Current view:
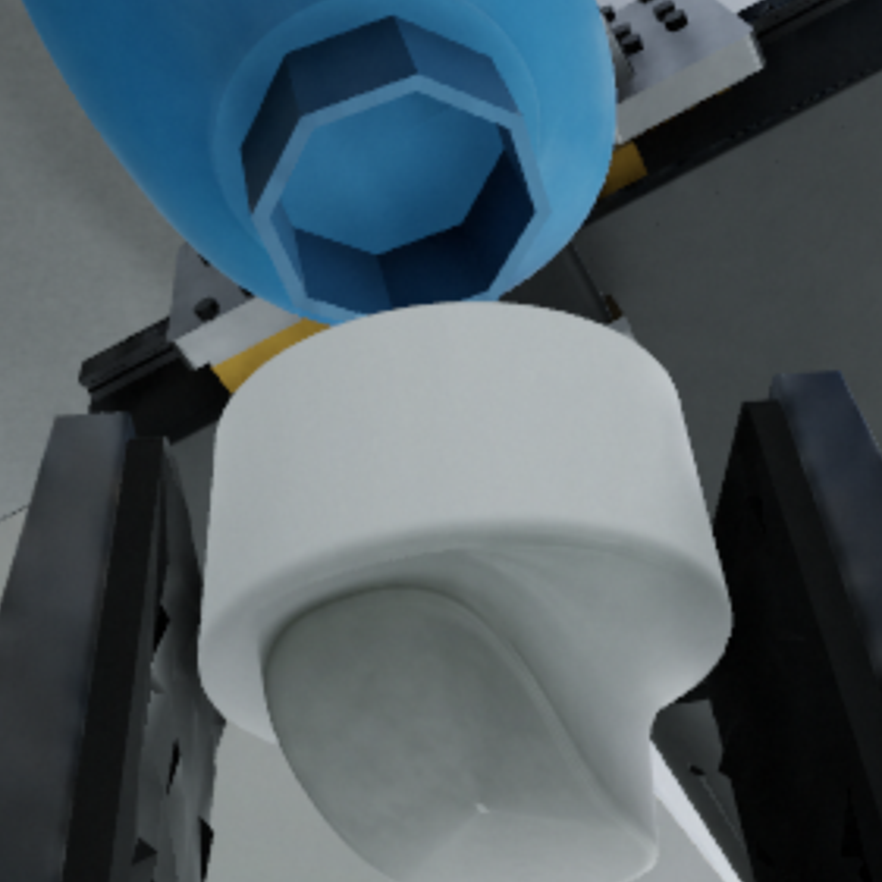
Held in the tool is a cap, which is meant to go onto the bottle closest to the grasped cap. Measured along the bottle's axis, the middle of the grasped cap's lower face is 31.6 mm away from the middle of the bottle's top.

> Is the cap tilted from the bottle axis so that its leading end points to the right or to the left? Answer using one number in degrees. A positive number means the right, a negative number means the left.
+11
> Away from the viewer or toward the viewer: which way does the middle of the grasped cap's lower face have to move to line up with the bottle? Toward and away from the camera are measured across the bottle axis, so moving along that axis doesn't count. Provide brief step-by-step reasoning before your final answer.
Leading end at (452, 448), bottle at (406, 214)
Gap along the axis ≈ 31.6 mm
Pushed straight on, it lands at (378, 213)
Its miss has a component of 9.7 px toward the viewer
Scale that way ≈ 9.74 px/mm
Offset = 9.7 / 9.74 = 1.0 mm
Final answer: away
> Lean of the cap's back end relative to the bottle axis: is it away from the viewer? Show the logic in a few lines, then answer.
If it were straight, the cap would be seen about 43° from end-on
It's seen about 57° from end-on
Its back end leans 57 - 43 = 14° away from the viewer, so its leading end points toward the viewer
Final answer: yes
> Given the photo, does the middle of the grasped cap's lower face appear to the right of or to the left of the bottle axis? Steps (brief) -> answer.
Leading end at (452, 448), bottle at (406, 214)
Gap along the axis ≈ 31.6 mm
Pushed straight on, it lands at (378, 213)
Its miss has a component of 25.7 px to the left
Scale that way ≈ 11.46 px/mm
Offset = 25.7 / 11.46 = 2.2 mm
Final answer: left
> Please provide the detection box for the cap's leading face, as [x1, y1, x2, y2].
[215, 302, 680, 559]
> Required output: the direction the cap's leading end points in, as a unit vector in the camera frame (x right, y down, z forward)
[-0.11, -0.78, 0.62]
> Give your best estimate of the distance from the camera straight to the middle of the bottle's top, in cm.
11.5 cm
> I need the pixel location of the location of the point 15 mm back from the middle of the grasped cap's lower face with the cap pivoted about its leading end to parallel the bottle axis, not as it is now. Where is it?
(503, 612)
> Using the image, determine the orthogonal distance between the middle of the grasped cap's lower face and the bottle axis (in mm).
2.5
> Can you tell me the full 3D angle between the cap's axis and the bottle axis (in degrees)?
18
